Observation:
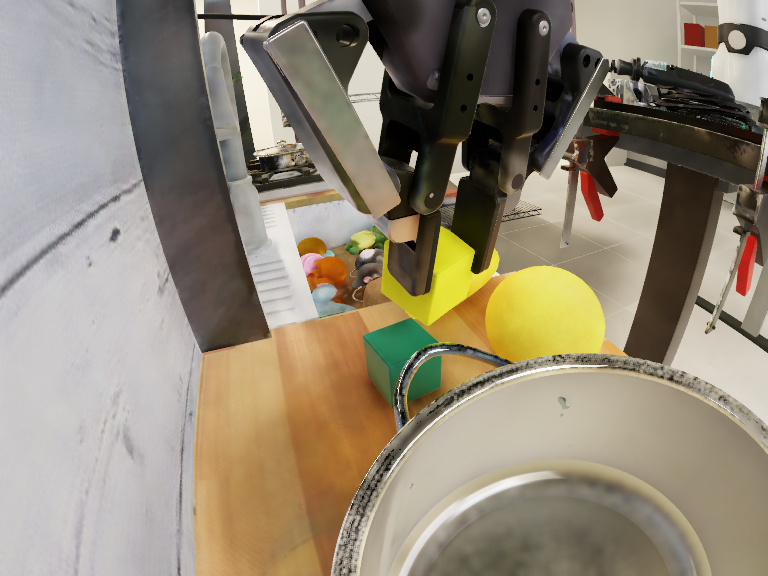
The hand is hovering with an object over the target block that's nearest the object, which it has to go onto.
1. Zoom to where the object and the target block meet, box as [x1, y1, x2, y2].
[320, 190, 530, 400]
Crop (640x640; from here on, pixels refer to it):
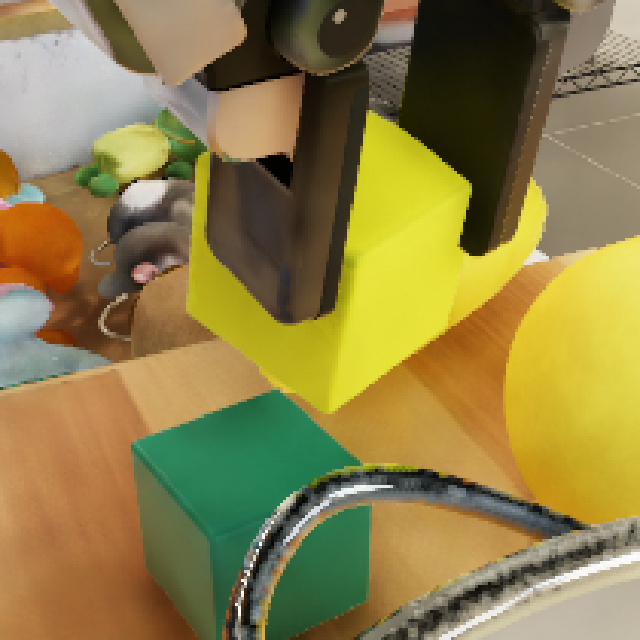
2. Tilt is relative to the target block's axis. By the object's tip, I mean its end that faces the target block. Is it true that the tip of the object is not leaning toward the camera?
Yes
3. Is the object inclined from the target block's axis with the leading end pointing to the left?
Yes
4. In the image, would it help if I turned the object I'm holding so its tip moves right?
Yes
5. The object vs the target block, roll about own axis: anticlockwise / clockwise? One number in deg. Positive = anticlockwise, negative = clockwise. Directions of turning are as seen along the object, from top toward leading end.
16
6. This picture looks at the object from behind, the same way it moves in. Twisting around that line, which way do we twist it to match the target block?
Clockwise.
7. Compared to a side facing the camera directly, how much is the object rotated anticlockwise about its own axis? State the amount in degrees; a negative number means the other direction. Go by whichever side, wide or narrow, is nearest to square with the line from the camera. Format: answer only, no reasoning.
-35
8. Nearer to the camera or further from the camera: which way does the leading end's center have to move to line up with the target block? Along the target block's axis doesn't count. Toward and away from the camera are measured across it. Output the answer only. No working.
Nearer
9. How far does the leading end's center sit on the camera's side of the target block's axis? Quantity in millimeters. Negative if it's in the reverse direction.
-5.0
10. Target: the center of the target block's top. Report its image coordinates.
(248, 455)
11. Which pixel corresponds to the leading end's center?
(317, 320)
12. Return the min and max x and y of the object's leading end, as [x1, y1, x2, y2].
[182, 236, 448, 420]
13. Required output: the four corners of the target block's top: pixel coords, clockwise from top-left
(126, 439), (278, 383), (377, 471), (211, 540)
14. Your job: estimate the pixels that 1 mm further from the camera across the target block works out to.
3.8
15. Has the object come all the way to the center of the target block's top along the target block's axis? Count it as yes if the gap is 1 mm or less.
No
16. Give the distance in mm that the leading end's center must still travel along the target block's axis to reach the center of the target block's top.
21.8 mm
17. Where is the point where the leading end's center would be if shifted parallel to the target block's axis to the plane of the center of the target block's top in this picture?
(319, 434)
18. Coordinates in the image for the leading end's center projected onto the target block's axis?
(242, 340)
